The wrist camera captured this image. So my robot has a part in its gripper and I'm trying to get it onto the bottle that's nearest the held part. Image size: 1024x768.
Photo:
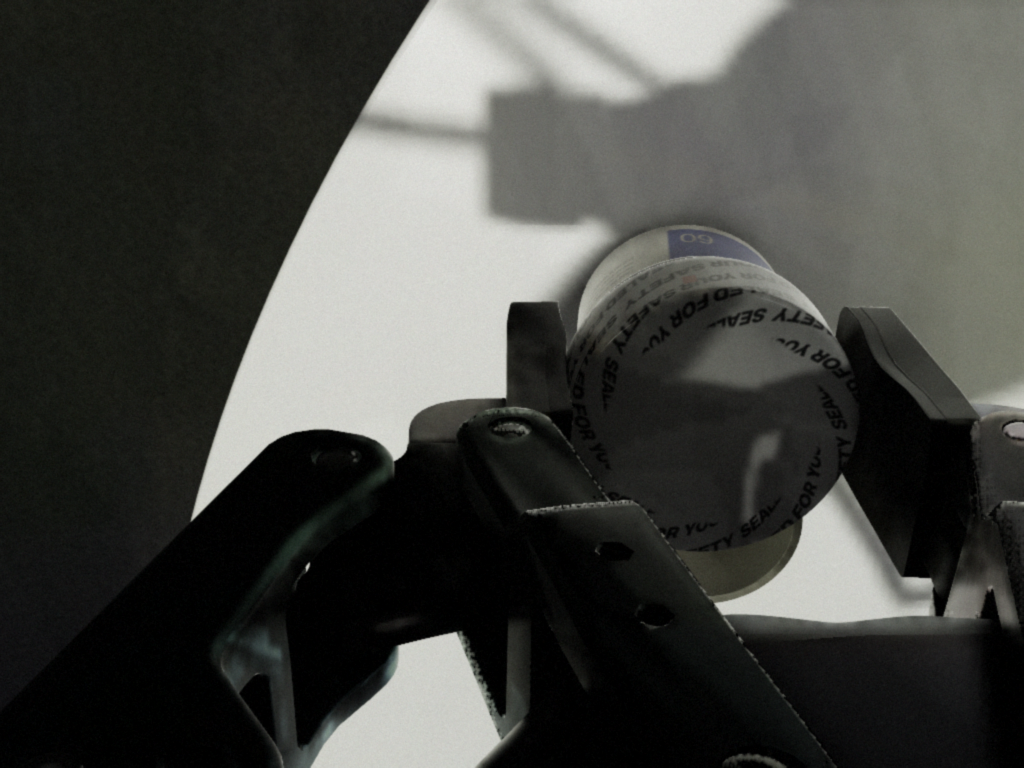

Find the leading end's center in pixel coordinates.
(692,374)
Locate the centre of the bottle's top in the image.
(701,524)
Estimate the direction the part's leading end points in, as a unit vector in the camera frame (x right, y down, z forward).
[-0.02, -0.42, 0.91]
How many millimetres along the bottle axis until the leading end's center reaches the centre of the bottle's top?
7.6 mm
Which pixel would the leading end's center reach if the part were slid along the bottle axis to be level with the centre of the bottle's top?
(690,352)
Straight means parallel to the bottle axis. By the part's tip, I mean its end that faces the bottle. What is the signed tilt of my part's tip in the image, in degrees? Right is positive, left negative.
-6°
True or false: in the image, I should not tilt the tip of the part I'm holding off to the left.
True
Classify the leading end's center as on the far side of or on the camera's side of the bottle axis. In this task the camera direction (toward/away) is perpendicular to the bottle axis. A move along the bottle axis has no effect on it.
Camera's side
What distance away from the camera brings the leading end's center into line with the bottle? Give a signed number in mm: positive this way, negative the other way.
31.6
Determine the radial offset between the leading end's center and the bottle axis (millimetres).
31.6 mm
